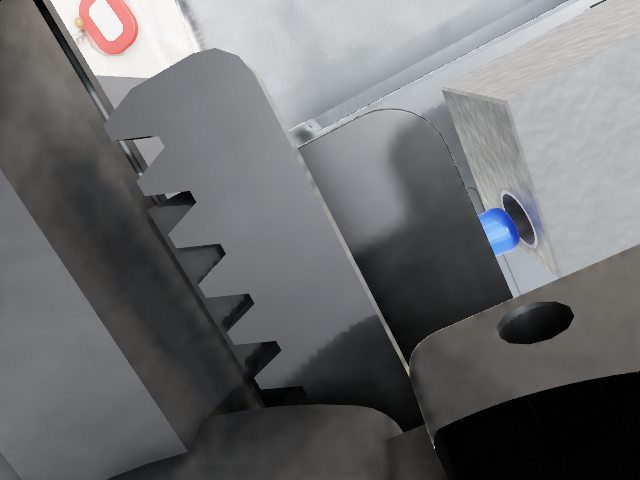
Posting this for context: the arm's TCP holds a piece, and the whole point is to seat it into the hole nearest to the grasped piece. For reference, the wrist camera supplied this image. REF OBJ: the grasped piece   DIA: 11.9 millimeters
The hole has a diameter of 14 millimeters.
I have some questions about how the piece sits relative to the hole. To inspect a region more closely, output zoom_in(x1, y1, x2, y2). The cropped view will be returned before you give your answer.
zoom_in(470, 170, 570, 270)
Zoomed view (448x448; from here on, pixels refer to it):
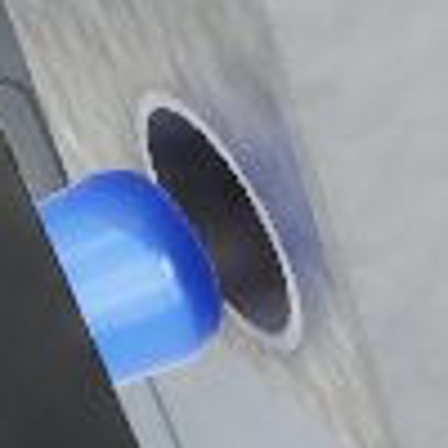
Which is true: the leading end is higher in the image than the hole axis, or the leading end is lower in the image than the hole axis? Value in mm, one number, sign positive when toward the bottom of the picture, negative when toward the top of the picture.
+0.5
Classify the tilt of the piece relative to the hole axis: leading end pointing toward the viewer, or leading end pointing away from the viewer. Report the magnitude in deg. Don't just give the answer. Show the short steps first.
If it were straight, the piece would be seen about 75° from end-on
It's seen about 75° from end-on
Its back end leans 75 - 75 = 0°
Answer: 0 degrees
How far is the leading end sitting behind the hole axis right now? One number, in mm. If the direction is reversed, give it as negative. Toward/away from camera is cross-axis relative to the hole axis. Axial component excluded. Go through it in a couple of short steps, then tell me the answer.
Leading end at (179, 248), hole at (215, 221)
Gap along the axis ≈ 1.5 mm
Pushed straight in, it lands at (204, 236)
Its miss has a component of 17.1 px away from the viewer
Scale that way ≈ 5.42 px/mm
Offset = 17.1 / 5.42 = 3.2 mm
Answer: +3.2
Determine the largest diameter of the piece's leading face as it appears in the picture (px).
201 px
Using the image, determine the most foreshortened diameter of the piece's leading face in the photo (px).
54 px
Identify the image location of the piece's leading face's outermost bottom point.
(227, 337)
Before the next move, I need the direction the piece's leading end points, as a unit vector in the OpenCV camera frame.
[0.89, -0.44, -0.13]
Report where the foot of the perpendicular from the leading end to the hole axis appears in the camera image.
(190, 233)
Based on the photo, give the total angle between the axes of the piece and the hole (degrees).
1 degree
